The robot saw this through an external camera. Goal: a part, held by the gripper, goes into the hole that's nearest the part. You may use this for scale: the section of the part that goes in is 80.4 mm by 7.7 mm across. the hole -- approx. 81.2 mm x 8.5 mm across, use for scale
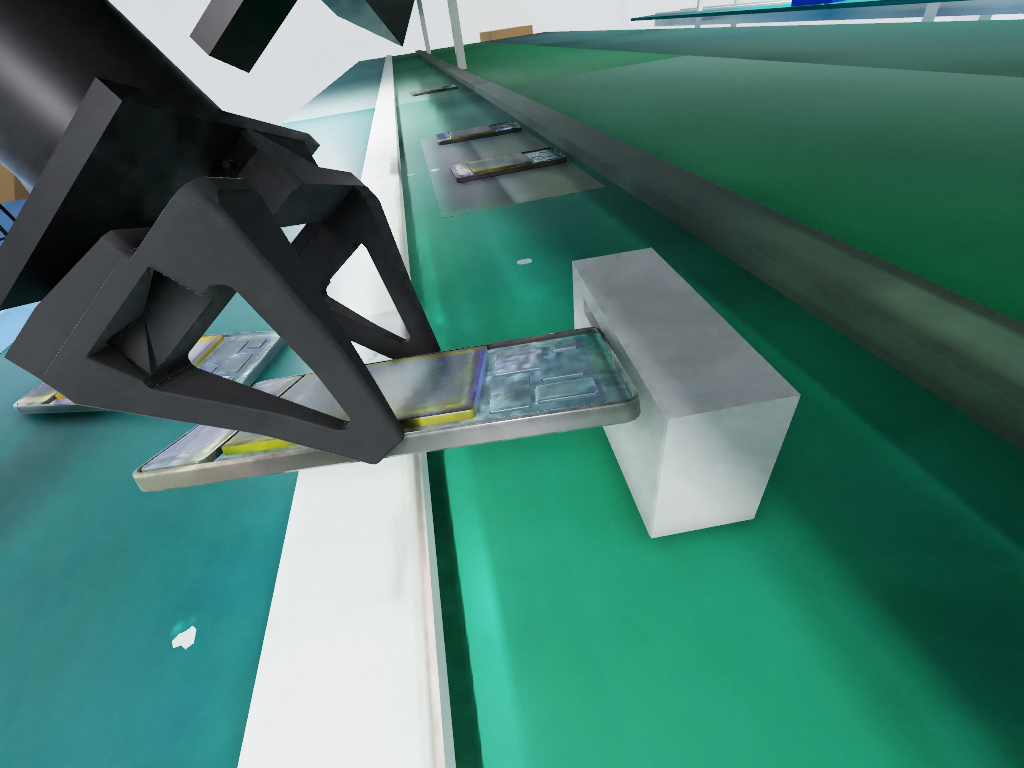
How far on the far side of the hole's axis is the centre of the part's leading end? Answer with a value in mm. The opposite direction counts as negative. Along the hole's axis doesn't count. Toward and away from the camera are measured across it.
-31.9
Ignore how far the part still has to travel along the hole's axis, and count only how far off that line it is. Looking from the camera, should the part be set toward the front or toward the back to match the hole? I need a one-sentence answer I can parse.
It should be set toward the back.
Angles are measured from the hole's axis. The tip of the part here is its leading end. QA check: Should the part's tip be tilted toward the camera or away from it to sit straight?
The tip should be tilted 6.5° away from the camera.
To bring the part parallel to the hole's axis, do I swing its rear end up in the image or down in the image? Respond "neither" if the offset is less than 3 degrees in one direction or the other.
neither
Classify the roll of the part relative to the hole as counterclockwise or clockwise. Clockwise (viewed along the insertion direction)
counterclockwise
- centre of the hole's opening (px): (606, 347)
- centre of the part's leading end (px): (617, 363)
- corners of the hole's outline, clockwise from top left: (583, 297), (639, 397), (638, 414), (583, 311)
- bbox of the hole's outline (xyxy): [583, 297, 639, 414]
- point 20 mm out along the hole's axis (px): (563, 355)
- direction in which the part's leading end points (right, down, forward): [0.99, -0.15, -0.08]
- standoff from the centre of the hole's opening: 5.4 mm
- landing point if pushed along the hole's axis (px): (631, 361)
